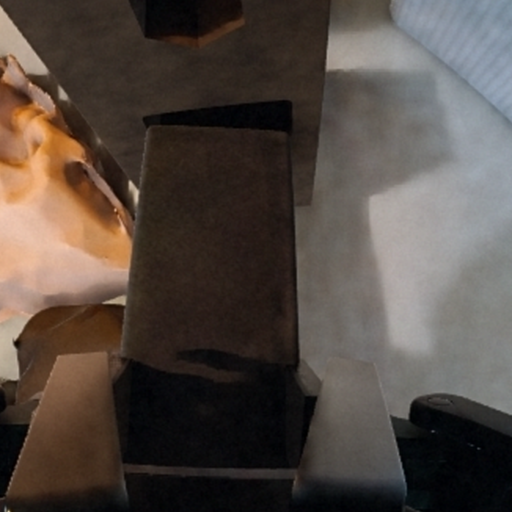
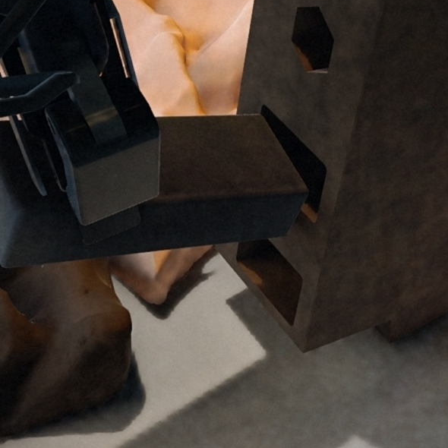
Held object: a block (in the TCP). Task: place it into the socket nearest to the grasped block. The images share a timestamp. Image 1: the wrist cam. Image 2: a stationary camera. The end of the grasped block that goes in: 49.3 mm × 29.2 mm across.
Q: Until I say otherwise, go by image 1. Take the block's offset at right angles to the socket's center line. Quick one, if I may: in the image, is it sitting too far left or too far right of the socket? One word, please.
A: left
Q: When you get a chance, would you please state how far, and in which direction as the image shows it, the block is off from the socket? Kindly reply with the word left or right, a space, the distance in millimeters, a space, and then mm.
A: left 2 mm
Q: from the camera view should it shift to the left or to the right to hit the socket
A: to the right
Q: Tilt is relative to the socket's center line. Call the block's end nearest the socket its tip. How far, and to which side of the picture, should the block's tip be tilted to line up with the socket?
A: 4° to the left
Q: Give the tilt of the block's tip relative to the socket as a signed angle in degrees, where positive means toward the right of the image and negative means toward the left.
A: +4°
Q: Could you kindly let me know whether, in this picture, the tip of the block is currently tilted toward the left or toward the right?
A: The tip is tilted toward the right.
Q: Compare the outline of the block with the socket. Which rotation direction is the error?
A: Clockwise
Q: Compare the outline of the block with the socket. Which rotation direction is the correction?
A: Counterclockwise
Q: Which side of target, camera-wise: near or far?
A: Far.
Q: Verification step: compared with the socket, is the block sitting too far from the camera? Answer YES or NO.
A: YES
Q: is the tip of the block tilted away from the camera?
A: yes
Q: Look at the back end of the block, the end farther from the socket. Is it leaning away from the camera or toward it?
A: Toward it
